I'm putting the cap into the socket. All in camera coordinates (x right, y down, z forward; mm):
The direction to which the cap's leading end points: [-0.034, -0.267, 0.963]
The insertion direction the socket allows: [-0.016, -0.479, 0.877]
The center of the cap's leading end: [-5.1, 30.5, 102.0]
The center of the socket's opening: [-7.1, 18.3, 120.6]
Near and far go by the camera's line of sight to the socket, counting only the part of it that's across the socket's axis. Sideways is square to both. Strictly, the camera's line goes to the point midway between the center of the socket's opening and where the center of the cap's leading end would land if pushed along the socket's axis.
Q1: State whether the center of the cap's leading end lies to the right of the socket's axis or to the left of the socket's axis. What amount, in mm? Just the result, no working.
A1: 1.7 mm right

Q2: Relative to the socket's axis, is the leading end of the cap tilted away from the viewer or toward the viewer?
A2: away

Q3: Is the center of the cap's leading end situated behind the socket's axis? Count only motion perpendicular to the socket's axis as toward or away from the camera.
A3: yes

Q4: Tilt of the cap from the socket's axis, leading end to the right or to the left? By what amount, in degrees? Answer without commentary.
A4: 0°
